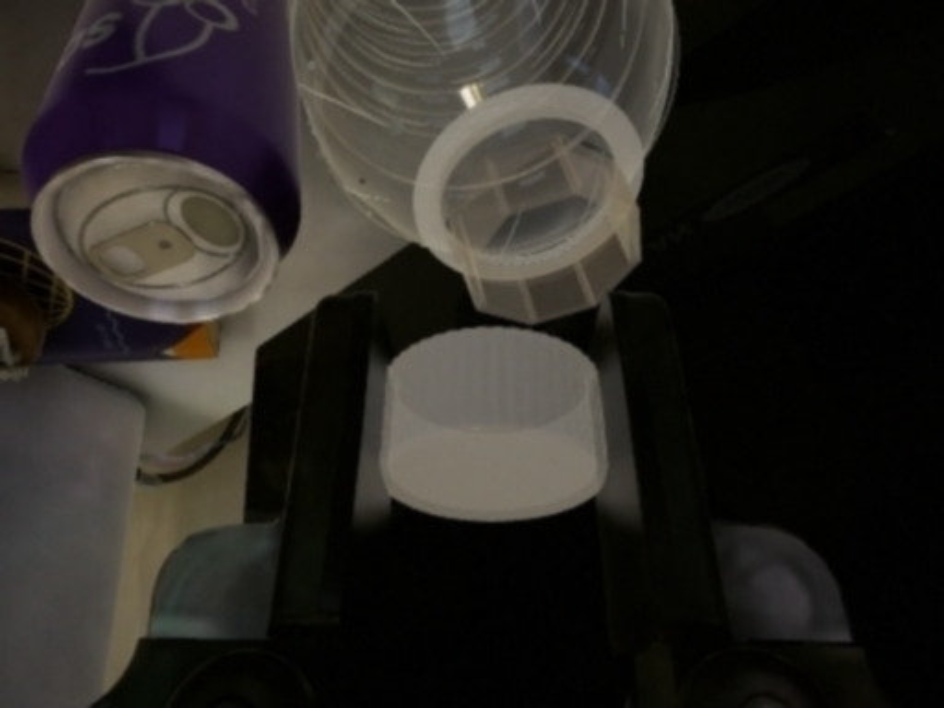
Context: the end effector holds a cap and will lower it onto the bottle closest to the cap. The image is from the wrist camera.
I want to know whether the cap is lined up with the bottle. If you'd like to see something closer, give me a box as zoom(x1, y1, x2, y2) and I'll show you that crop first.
zoom(330, 20, 850, 540)
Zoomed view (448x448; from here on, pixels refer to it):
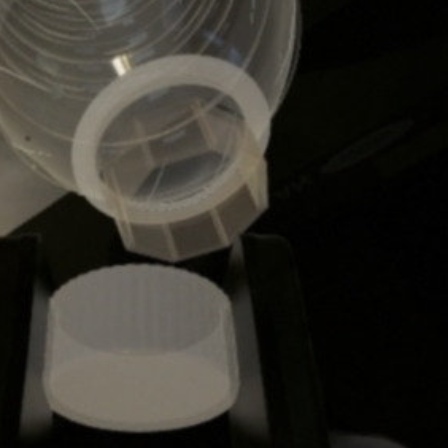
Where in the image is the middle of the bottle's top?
x=192, y=209
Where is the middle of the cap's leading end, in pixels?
x=138, y=318
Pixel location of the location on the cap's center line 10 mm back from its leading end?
x=139, y=377
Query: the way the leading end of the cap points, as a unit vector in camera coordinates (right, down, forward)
[0.01, -0.82, 0.57]
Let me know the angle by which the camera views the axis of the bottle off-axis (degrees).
48.1
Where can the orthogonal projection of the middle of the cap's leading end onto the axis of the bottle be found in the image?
x=207, y=250
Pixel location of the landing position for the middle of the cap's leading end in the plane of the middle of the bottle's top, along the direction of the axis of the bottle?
x=129, y=279
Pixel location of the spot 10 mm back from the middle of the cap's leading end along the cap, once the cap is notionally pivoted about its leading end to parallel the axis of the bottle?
x=151, y=375
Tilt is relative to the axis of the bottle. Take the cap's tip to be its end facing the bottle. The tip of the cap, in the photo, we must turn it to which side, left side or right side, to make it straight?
left
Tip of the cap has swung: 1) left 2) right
2
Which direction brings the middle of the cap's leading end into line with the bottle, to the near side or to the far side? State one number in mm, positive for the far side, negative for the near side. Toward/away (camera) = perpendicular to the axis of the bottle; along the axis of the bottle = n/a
-12.1
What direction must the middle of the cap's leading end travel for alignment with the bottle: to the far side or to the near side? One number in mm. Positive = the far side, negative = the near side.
-12.1
